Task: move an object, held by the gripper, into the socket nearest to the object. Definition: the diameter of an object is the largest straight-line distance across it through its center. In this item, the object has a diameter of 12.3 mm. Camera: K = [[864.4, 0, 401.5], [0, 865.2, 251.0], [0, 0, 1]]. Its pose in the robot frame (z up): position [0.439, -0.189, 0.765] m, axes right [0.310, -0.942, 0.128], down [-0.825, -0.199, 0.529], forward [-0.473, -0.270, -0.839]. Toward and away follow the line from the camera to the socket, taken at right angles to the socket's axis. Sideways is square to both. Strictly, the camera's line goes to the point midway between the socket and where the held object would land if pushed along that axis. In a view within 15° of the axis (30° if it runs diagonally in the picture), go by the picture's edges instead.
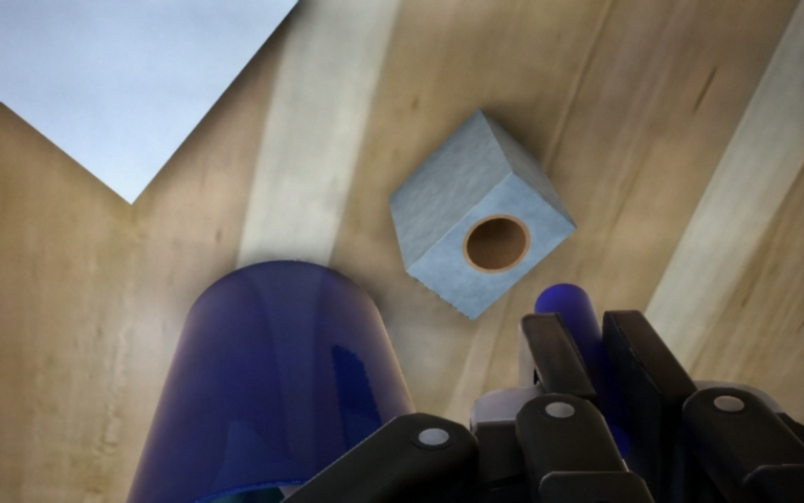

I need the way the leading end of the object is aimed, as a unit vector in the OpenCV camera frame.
[0.02, -0.44, 0.90]
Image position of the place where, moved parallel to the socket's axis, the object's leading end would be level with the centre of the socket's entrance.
[526, 232]
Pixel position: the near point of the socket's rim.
[485, 221]
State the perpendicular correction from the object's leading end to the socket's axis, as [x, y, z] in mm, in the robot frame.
[-4.9, 6.1, 0.0]
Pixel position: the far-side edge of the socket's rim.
[506, 266]
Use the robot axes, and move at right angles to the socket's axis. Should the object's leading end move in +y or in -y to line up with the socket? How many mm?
+y, 6.1 mm
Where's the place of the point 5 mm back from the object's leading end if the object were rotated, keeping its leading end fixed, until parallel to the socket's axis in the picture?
[569, 321]
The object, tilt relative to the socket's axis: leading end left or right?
Right
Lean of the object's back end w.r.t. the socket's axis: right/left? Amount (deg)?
Left, 5.2°
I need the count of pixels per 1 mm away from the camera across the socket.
3.4
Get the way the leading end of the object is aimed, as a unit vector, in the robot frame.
[-0.05, -0.17, -0.98]
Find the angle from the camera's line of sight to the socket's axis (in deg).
34.5°
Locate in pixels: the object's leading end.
[562, 307]
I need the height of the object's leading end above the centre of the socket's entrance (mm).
31.2 mm
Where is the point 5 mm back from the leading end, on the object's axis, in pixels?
[566, 319]
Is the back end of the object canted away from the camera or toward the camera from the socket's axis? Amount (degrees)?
Toward, 9.0°
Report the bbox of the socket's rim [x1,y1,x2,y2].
[466, 218, 525, 269]
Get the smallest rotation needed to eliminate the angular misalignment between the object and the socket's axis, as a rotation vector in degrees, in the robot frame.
[10, -3, 0]
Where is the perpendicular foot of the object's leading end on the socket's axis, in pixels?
[528, 320]
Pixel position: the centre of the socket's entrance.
[496, 244]
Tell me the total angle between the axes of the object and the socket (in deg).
10.3°
